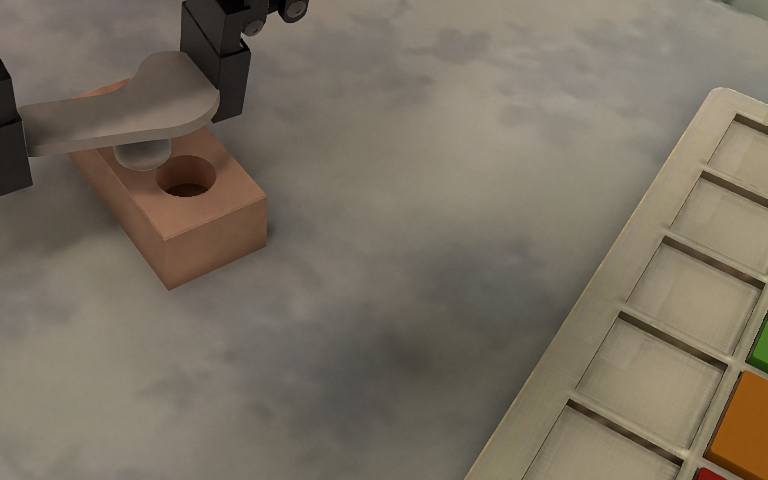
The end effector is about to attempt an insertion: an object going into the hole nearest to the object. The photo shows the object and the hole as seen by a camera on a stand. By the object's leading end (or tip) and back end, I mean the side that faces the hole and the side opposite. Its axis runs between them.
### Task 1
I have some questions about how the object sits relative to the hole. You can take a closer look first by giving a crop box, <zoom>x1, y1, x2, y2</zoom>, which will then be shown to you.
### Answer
<zoom>20, 20, 280, 280</zoom>
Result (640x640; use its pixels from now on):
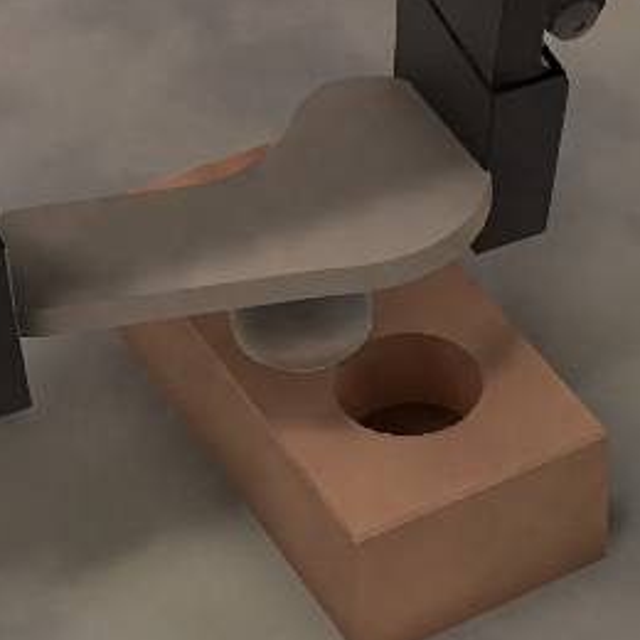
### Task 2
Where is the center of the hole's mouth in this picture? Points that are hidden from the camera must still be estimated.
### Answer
(409, 383)
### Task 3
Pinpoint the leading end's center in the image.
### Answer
(305, 342)
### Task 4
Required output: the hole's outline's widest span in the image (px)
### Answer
151 px
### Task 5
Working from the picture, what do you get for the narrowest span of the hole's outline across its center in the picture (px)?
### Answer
103 px
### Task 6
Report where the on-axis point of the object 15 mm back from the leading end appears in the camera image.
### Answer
(288, 214)
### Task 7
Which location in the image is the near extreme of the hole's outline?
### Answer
(414, 435)
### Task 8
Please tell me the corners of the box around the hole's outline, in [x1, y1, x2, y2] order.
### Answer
[333, 332, 483, 435]
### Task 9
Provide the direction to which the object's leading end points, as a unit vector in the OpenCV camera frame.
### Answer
[-0.08, 0.68, 0.73]
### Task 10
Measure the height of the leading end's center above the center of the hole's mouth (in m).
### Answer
0.0089 m
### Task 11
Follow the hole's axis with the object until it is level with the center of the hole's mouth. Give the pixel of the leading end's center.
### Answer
(312, 411)
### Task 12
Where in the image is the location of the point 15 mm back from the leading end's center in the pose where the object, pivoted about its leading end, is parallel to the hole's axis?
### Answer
(292, 214)
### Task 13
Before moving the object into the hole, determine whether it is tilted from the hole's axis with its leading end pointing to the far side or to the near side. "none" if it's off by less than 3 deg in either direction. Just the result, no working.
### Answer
none
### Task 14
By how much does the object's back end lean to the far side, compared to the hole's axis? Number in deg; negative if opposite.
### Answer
0
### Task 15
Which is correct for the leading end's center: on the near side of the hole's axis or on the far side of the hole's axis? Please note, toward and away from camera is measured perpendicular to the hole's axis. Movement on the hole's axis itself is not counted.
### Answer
near side
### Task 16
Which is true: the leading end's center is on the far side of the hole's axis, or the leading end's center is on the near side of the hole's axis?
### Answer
near side
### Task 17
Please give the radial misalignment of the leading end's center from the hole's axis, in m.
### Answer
0.0095 m
